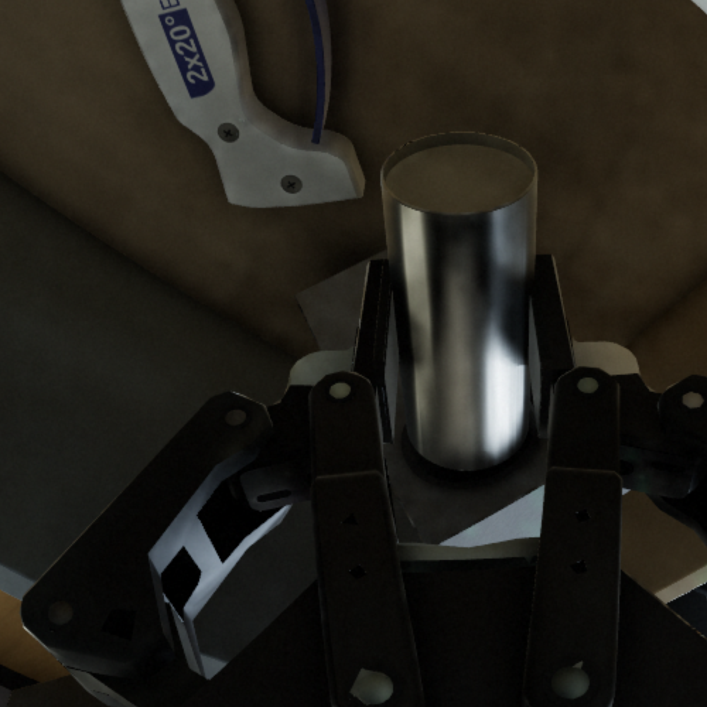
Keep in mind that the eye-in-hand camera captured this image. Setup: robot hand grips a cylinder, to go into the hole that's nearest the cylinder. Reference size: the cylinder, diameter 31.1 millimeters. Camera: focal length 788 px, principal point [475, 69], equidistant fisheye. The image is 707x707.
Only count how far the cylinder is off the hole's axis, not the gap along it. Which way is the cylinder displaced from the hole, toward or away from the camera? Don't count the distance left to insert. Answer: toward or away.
toward

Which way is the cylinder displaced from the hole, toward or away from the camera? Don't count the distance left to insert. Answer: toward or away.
toward

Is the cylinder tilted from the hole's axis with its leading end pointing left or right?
left

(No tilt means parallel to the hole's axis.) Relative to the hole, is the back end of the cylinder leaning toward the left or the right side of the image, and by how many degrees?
Toward the right side, 14 degrees

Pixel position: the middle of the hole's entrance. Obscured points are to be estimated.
[471, 428]

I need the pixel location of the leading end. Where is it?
[467, 423]

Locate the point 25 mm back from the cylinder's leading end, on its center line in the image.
[465, 357]

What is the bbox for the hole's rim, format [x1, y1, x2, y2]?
[409, 379, 535, 482]

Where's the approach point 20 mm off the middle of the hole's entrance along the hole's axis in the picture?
[450, 381]

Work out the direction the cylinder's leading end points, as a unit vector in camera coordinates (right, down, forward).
[0.02, 0.91, 0.42]

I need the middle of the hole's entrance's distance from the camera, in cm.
21.3 cm

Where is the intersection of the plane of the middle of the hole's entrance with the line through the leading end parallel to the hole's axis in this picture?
[472, 434]

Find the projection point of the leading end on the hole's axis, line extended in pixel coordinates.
[466, 417]
